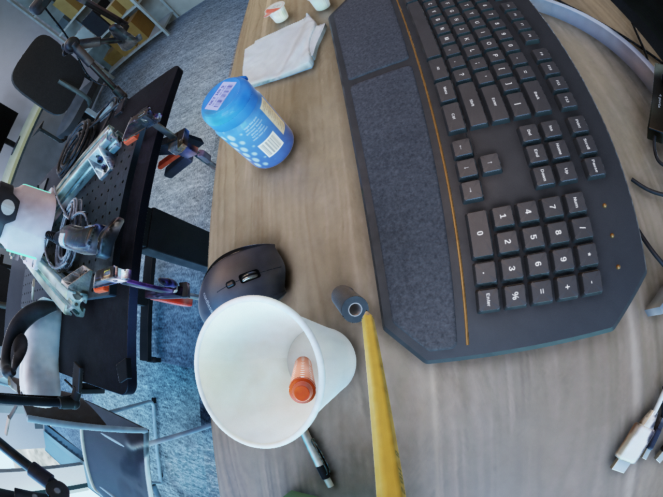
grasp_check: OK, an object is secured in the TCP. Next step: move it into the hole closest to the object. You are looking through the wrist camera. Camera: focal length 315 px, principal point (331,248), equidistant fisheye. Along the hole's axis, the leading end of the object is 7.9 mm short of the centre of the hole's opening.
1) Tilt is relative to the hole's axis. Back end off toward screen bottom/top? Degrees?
Toward screen bottom, 7.3°
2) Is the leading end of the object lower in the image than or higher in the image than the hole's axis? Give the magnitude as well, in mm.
Higher, 1.1 mm
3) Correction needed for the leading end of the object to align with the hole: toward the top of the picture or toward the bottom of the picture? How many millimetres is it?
Down, 1.1 mm
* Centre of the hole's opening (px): (355,309)
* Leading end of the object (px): (366,310)
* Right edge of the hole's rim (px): (361,309)
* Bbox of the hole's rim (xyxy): [349, 303, 361, 315]
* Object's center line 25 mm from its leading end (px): (368,325)
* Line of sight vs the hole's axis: 17.6°
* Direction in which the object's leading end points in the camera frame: [0.05, -0.16, 0.99]
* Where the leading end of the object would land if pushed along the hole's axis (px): (363,307)
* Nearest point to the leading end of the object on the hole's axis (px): (357,312)
